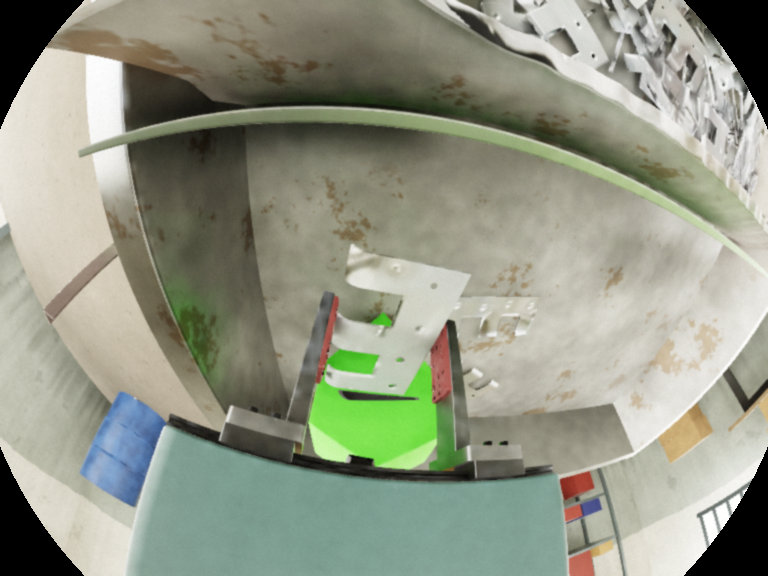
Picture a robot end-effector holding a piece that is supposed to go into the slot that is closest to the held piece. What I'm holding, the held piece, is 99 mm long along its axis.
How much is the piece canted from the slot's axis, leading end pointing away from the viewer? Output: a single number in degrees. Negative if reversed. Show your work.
Leading end at [364, 389]
50 mm back along its center line: [383, 340]
If it were straight, that would be at [371, 335]
The difference has a component of 2.0 px toward the viewer
At about 1.41 px/mm, that's 2.0 / 1.41 = 1.4 mm
Its back end leans asin(1.4 / 50) = 2° that way, so its leading end points away from the viewer
Final answer: 2
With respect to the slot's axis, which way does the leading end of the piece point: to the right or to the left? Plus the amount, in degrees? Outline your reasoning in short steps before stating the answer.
Leading end at [364, 389]
50 mm back along its center line: [383, 340]
If it were straight, that would be at [371, 335]
The difference has a component of 13.3 px to the right
At about 1.98 px/mm, that's 13.3 / 1.98 = 6.7 mm
Its back end leans asin(6.7 / 50) = 8° that way, so its leading end points to the left
Final answer: 8 degrees left
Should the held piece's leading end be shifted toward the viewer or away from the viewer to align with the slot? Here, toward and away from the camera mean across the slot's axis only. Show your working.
Leading end at [364, 389], slot at [378, 398]
Gap along the axis ≈ 25.0 mm
Pushed straight in, it lands at [362, 408]
Its miss has a component of 12.5 px toward the viewer
Scale that way ≈ 1.17 px/mm
Offset = 12.5 / 1.17 = 10.7 mm
Final answer: Away
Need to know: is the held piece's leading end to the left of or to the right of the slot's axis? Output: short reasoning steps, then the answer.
Leading end at [364, 389], slot at [378, 398]
Gap along the axis ≈ 25.0 mm
Pushed straight in, it lands at [362, 408]
Its miss has a component of 14.6 px to the left
Scale that way ≈ 1.41 px/mm
Offset = 14.6 / 1.41 = 10.4 mm
Final answer: Left
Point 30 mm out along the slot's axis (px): [383, 374]
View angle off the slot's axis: 32 degrees
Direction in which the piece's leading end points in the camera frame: [-0.25, 0.76, 0.60]
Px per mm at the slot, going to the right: 1.4
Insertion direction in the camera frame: [-0.12, 0.80, 0.58]
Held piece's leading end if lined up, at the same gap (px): [382, 379]
